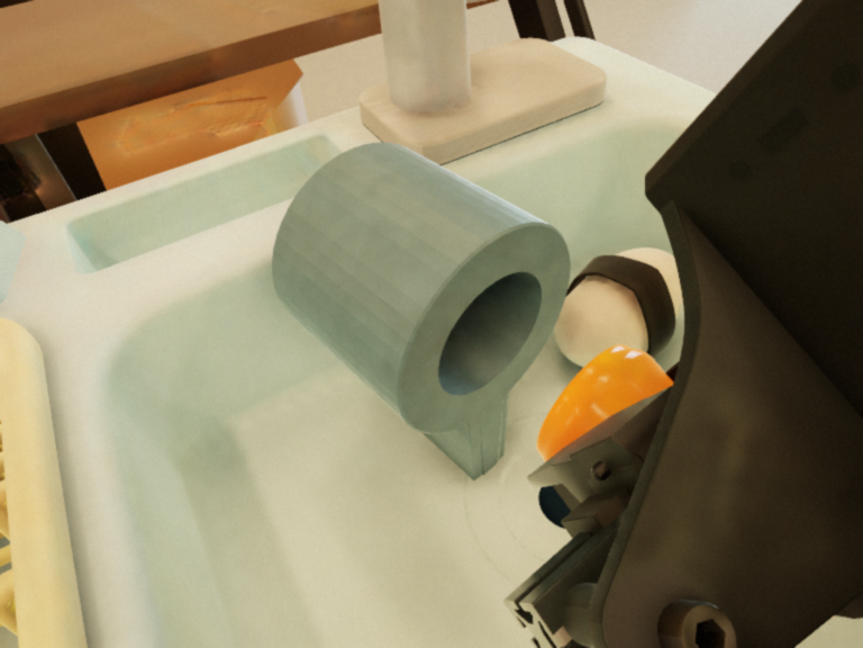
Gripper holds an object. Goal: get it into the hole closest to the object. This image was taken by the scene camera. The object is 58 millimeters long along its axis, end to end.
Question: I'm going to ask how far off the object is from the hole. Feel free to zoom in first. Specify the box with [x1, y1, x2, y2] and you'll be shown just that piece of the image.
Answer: [410, 240, 750, 580]
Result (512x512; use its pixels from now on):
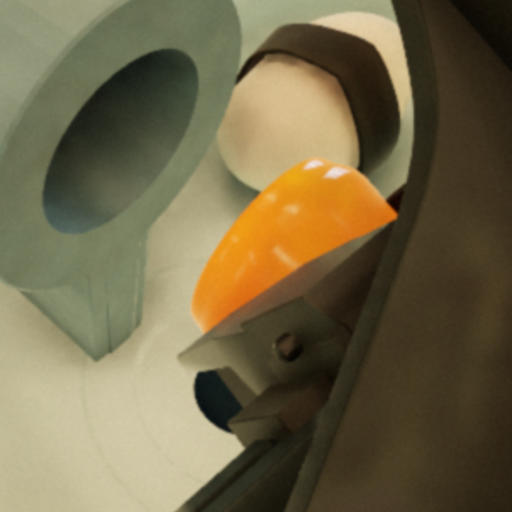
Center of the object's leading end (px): (254, 235)
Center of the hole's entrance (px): (124, 144)
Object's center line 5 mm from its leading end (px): (281, 257)
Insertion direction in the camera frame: [-0.67, -0.50, 0.55]
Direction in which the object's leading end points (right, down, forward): [-0.67, -0.55, 0.51]
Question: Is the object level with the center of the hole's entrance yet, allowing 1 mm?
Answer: No
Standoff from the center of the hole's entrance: 2.52 cm
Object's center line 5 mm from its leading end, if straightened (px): (282, 255)
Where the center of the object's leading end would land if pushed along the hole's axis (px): (128, 146)
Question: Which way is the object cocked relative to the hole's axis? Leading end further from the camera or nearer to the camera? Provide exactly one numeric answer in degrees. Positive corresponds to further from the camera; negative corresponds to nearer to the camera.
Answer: -3
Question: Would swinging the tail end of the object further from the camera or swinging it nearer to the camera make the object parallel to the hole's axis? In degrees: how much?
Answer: Nearer, 3°
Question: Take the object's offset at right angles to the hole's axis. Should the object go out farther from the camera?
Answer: No
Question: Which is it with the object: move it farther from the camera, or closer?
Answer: Move it closer to the camera, 1.5 mm.
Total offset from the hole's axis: 0.15 cm
